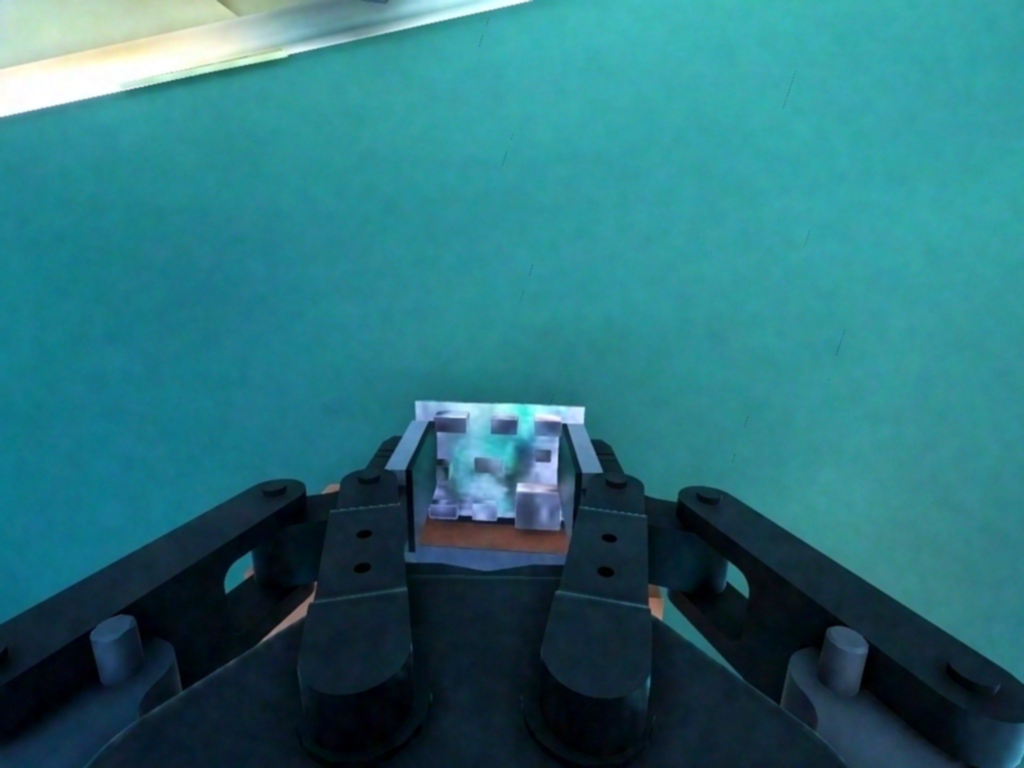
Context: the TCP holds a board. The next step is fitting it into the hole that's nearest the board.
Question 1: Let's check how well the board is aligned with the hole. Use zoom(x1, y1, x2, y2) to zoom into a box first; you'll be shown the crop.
zoom(340, 360, 660, 680)
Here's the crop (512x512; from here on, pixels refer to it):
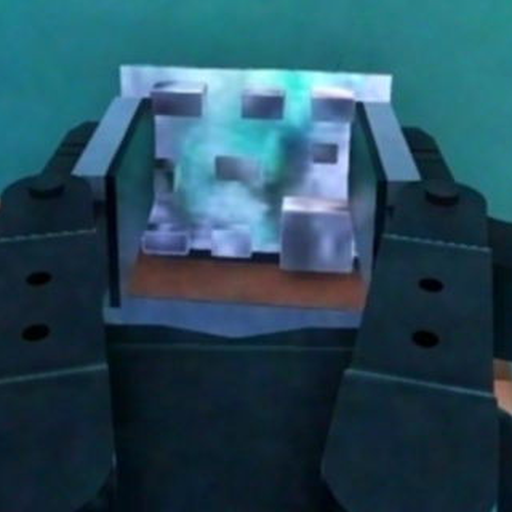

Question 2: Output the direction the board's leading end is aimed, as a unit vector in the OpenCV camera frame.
[-0.02, 0.97, 0.24]

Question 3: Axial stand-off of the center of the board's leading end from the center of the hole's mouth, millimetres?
1.8 mm

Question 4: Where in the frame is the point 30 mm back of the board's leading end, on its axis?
(253, 116)

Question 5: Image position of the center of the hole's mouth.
(268, 248)

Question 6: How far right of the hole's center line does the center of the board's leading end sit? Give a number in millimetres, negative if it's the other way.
-3.5

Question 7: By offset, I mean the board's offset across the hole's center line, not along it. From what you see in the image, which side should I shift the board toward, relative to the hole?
The right

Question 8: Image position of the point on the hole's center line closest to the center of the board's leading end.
(268, 240)

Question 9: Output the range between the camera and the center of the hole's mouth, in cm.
17.7 cm

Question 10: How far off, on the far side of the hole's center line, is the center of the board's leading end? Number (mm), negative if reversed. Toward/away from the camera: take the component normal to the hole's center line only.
-8.0

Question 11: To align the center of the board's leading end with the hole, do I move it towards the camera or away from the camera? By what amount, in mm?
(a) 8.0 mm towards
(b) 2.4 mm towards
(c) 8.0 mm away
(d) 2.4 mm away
c

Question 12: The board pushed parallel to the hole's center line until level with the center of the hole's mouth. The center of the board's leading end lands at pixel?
(250, 267)

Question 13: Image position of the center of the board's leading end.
(251, 259)
